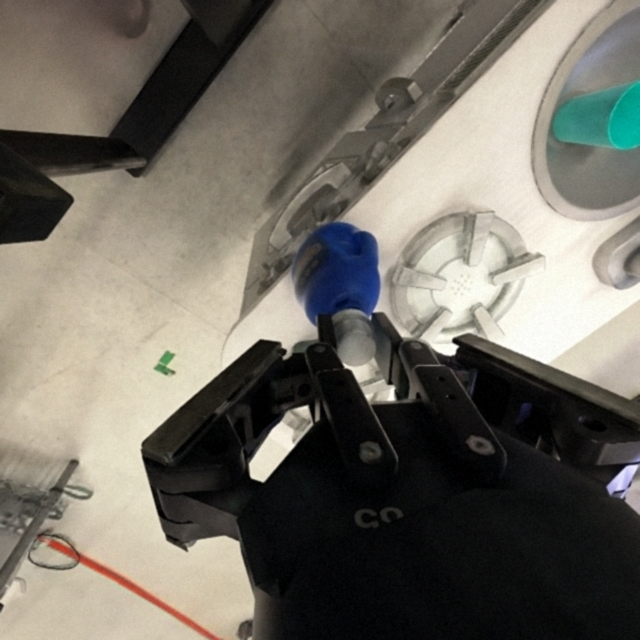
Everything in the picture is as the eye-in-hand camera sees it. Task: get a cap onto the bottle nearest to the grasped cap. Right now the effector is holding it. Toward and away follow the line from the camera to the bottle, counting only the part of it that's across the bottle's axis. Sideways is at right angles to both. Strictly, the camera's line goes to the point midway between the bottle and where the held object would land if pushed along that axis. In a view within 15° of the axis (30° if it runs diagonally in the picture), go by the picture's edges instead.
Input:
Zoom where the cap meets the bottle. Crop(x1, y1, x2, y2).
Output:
crop(310, 270, 420, 380)
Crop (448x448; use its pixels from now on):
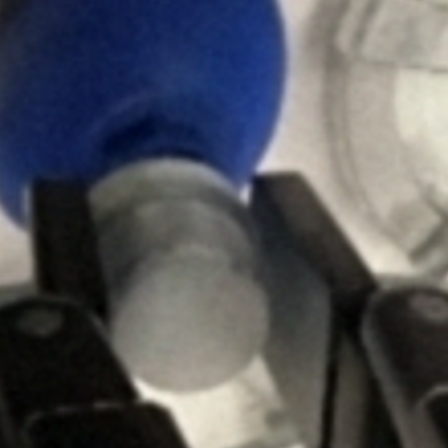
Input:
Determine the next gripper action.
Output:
Swing the cap's rear end 5.9° to the far side, pivoting on its leading end. Shift the cap 2.7 mm right and 3.8 mm to the far side. Then push it straight on.
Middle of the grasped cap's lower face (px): (159, 241)
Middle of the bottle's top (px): (161, 195)
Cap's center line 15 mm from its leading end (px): (179, 293)
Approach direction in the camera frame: [-0.13, -0.48, 0.87]
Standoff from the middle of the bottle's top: 17.0 mm
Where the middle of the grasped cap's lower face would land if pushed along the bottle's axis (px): (135, 182)
